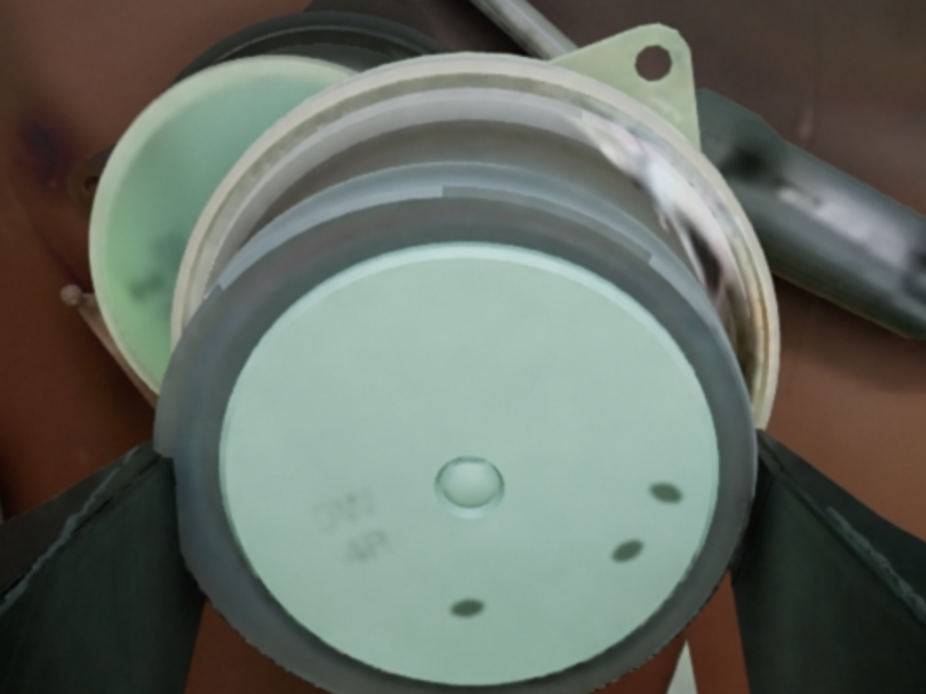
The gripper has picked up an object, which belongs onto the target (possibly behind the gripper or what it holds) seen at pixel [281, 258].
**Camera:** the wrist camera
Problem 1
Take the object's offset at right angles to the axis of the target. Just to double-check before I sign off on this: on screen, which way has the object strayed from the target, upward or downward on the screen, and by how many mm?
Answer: Downward, 10 mm
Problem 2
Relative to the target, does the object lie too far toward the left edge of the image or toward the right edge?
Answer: It lies too far toward the right edge.
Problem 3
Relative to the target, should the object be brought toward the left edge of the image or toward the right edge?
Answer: It should be brought toward the left edge.
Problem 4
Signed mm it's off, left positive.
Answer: -28 mm
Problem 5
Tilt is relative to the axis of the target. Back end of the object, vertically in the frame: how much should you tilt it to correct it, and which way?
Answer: 13°, up
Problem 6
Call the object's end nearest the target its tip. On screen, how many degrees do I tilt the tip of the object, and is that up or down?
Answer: 13°, down
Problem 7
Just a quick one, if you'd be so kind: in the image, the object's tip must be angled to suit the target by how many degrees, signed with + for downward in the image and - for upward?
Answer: +13°
